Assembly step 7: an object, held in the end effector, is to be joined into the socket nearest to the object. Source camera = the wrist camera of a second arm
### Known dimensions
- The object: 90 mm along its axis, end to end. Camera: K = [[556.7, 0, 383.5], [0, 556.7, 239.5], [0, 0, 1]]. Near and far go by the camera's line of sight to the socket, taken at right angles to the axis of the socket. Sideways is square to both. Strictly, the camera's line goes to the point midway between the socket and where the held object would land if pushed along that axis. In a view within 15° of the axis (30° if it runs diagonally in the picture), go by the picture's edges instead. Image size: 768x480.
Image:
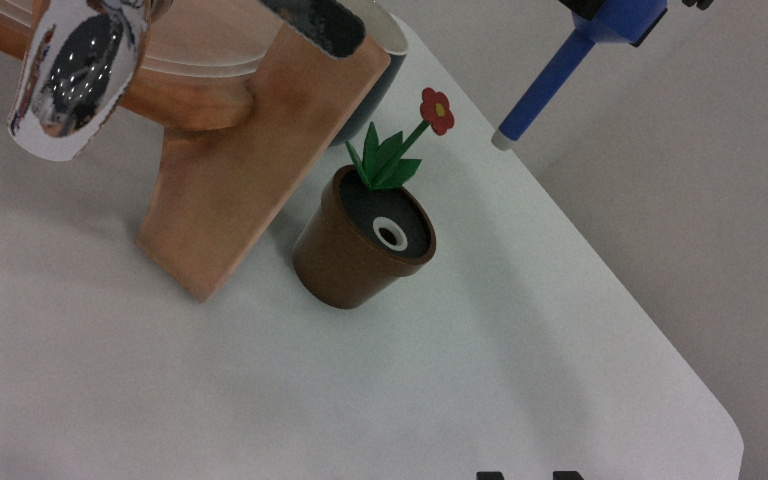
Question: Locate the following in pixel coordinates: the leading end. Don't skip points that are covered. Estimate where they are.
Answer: (498, 145)
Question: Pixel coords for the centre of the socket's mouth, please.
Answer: (390, 233)
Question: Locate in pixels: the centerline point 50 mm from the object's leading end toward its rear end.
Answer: (572, 51)
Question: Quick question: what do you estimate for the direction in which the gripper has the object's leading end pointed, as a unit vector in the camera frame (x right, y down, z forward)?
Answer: [-0.49, 0.67, 0.55]
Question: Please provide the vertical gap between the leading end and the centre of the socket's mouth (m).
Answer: 0.0703 m
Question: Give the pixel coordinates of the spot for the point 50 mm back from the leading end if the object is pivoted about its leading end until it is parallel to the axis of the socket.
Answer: (583, 60)
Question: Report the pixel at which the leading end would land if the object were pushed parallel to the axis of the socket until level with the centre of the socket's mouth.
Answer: (405, 237)
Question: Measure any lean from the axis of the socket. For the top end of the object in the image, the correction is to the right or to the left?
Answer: right
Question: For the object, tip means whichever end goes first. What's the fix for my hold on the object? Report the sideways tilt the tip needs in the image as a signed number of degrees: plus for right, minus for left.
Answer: -7°
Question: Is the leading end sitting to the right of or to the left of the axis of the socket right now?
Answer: Right
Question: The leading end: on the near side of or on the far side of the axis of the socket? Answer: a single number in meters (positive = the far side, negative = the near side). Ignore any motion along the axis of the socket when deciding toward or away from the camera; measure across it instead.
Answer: 0.0074
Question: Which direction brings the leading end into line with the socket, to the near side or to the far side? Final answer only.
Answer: Near side
